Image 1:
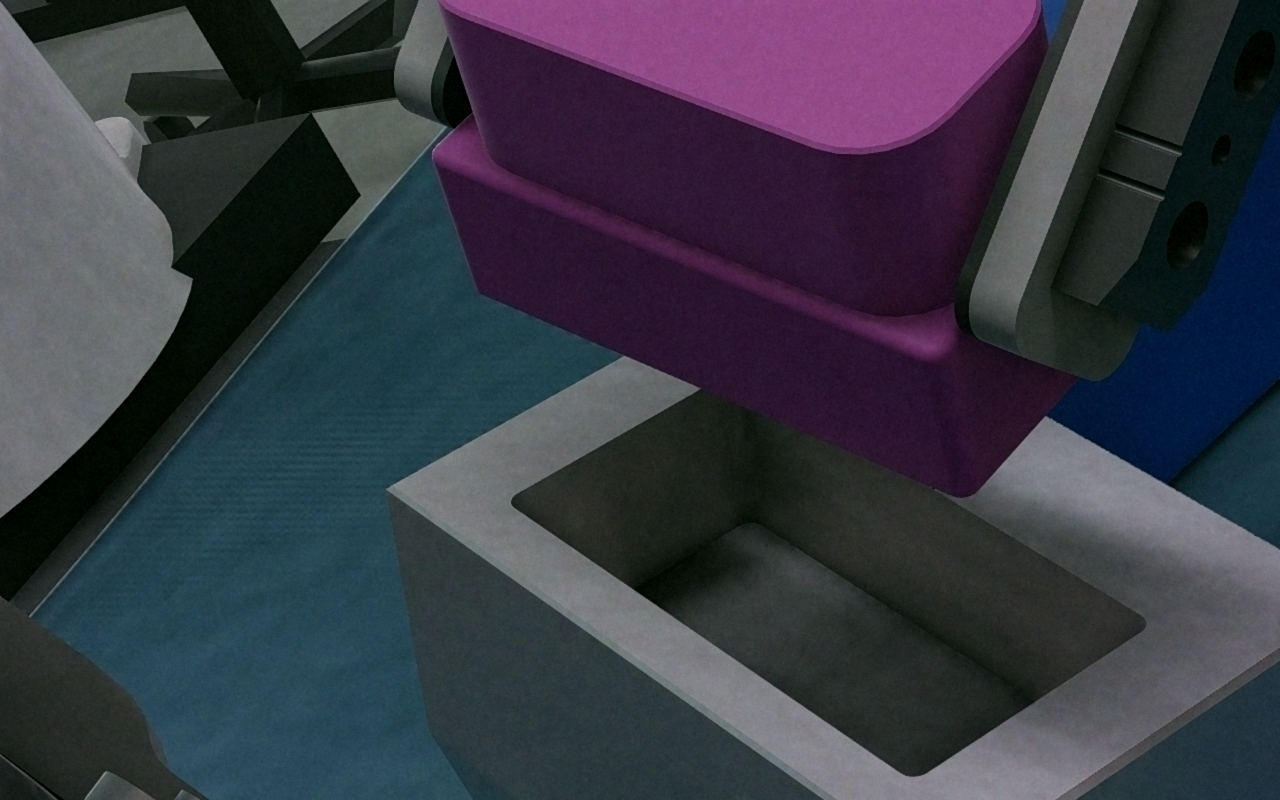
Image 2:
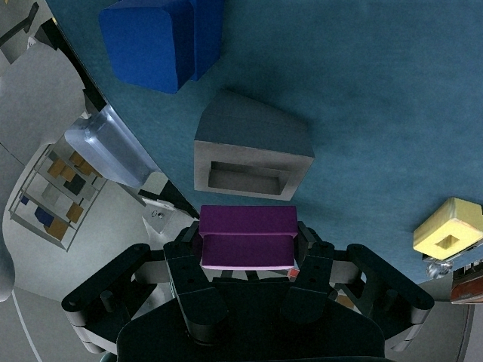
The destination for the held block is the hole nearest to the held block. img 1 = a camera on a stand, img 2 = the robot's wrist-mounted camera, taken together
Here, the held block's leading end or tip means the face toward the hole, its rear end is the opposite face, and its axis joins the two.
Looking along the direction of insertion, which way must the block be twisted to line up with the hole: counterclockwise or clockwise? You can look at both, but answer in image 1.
clockwise
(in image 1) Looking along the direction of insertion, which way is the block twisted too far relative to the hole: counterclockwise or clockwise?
counterclockwise
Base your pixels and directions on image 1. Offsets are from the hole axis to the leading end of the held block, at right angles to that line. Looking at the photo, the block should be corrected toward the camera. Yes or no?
Yes
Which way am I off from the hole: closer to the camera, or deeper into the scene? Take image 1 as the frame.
Deeper into the scene.
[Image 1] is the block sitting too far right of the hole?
yes
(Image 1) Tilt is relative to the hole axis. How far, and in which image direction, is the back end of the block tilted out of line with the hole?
7° to the left
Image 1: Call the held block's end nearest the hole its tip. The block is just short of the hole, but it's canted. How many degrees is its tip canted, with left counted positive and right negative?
-7°
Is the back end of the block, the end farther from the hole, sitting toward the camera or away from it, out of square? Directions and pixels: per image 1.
Toward the camera
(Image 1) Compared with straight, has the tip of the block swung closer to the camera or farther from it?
farther
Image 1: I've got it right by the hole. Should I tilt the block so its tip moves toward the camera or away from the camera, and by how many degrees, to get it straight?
Tip toward the camera, 8°
